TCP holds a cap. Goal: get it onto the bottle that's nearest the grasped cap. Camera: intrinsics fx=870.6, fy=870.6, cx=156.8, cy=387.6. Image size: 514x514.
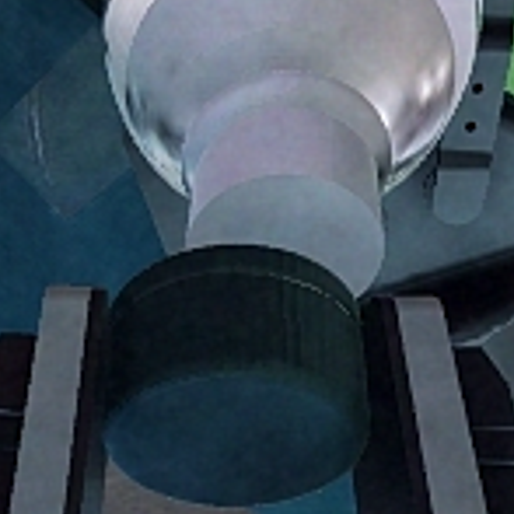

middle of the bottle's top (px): (283, 255)
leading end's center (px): (232, 331)
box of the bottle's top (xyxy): [185, 175, 383, 323]
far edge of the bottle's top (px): (278, 323)
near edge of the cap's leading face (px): (232, 240)
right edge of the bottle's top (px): (384, 257)
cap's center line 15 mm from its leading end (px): (234, 430)
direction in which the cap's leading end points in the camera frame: [0.03, -0.81, 0.58]
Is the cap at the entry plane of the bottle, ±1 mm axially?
no
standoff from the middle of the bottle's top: 15.4 mm
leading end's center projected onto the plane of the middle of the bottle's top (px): (237, 248)
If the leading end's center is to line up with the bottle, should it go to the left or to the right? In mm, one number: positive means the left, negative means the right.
-6.3
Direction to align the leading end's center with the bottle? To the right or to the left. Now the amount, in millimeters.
right, 6.3 mm
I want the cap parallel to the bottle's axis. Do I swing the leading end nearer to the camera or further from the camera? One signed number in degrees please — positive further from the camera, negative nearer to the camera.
3
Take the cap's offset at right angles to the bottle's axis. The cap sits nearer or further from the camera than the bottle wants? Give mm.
Nearer, 1.1 mm.
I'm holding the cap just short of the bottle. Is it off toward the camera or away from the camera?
It's off toward the camera.
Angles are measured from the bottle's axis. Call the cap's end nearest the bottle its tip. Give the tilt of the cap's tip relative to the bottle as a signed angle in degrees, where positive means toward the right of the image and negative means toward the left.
-4°
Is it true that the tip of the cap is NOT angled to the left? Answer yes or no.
no
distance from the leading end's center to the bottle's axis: 6.4 mm
